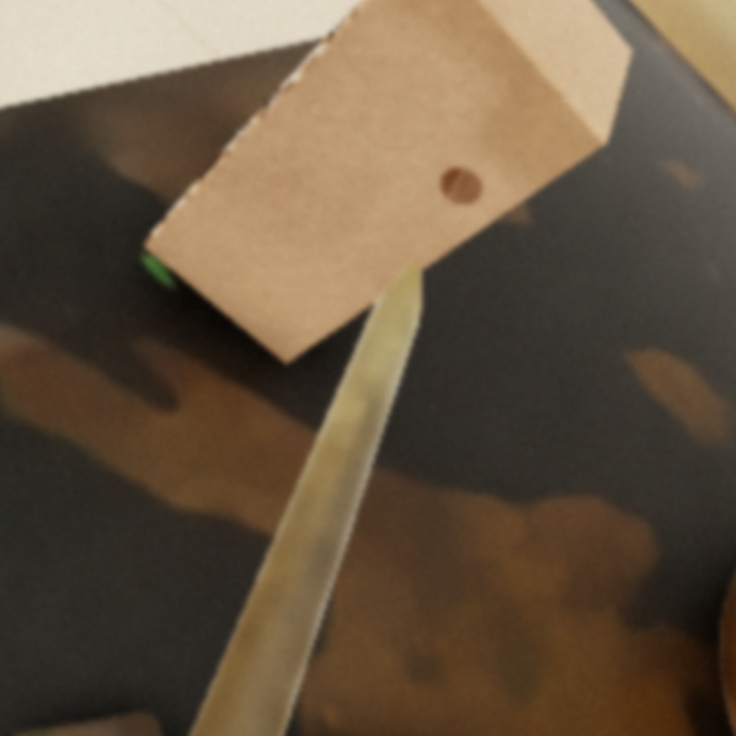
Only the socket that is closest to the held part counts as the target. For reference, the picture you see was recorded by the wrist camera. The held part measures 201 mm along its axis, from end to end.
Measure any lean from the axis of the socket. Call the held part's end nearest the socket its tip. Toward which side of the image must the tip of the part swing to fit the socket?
Right
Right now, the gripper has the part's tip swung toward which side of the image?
Left
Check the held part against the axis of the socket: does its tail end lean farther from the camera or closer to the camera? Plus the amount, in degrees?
closer, 13.4 degrees
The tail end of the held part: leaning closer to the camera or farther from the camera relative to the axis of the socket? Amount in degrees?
closer, 13.4 degrees
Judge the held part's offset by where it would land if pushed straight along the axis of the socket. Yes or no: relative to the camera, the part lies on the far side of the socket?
No
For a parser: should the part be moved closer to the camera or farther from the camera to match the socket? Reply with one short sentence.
It should be moved farther from the camera.
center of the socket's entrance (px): (461, 186)
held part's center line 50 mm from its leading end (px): (321, 523)
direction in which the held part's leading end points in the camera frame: [0.16, -0.56, 0.81]
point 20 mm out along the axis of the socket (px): (427, 258)
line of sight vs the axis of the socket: 35.7 degrees
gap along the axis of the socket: 30 mm
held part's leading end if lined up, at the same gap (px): (407, 300)
